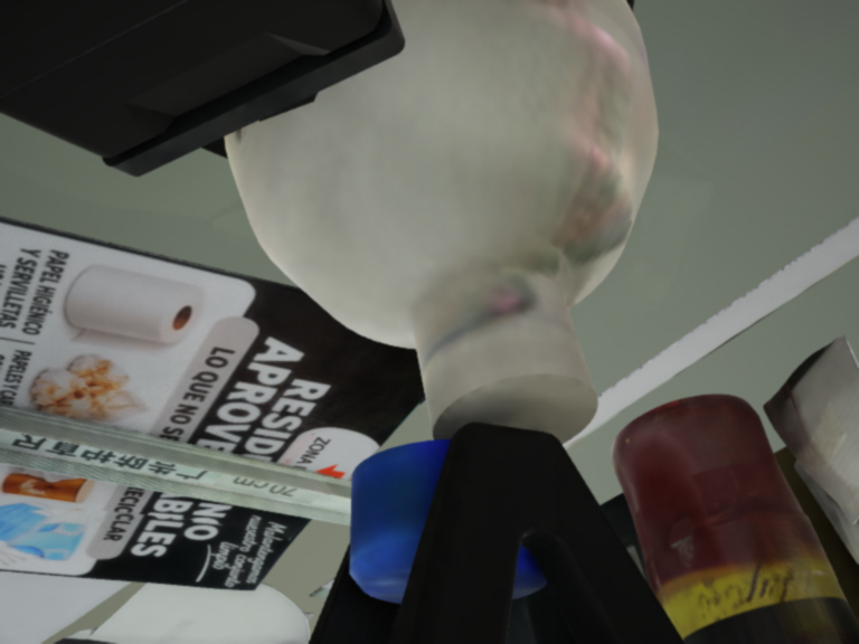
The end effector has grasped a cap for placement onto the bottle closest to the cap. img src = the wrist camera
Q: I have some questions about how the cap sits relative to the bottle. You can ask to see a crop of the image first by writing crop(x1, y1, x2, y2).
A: crop(240, 194, 690, 644)
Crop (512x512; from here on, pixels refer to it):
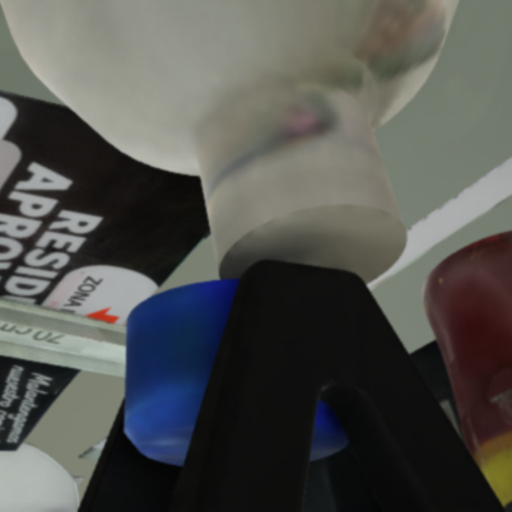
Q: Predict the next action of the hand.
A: Swing the cap's tail end 9 deg right and 5 deg to the near side, pivoting on its leading end. Move the cap 11 mm right and 4 mm to the near side. Then slide it straight on.
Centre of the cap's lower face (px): (238, 323)
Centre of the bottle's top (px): (313, 259)
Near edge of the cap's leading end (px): (221, 279)
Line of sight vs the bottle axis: 61 deg
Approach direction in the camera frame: [-0.16, -0.79, 0.60]
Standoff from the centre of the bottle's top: 4 mm
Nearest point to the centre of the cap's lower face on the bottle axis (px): (321, 290)
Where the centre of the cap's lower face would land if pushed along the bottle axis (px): (232, 291)
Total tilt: 10 deg
